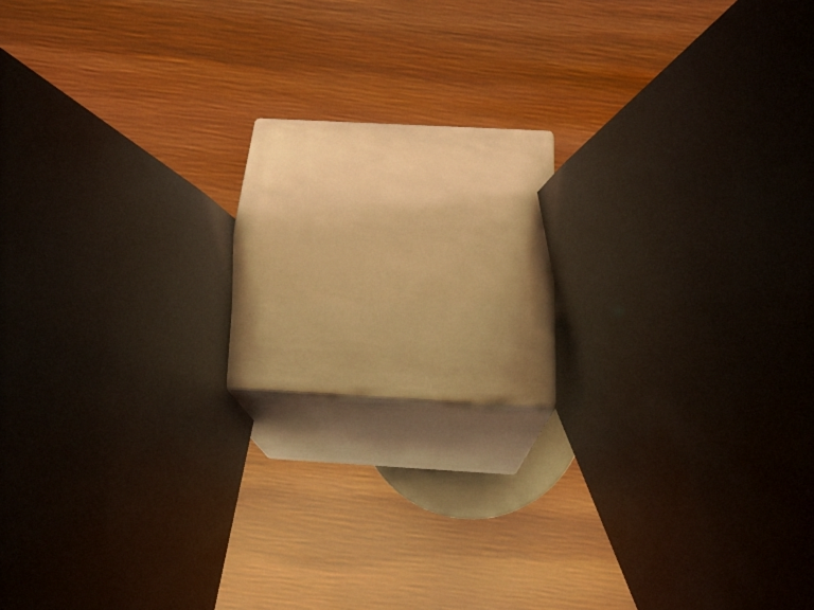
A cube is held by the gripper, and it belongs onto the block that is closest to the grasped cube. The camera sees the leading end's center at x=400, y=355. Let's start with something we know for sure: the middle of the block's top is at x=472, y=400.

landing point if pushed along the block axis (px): x=399, y=356
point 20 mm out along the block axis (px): x=494, y=404
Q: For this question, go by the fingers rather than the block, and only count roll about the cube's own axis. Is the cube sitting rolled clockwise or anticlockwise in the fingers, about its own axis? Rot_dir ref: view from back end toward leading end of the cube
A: clockwise
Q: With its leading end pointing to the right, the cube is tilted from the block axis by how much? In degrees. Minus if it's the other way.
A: 2
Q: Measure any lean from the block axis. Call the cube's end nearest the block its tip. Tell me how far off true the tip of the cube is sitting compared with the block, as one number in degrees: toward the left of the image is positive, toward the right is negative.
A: -2°
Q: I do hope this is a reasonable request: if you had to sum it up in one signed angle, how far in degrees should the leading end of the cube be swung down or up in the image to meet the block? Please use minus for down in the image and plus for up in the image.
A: +18°
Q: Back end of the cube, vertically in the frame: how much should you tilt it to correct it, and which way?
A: 18°, down
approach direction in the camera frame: [-0.03, 0.11, 0.99]
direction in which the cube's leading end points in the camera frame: [0.02, 0.40, 0.91]
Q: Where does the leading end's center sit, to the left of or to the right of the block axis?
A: left
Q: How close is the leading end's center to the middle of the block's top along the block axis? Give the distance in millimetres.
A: Hard to tell from nearly end-on: probably 0 to 11 mm. A side view would settle it.
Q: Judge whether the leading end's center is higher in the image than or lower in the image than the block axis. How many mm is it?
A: 5.8 mm higher
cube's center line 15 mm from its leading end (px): x=396, y=308
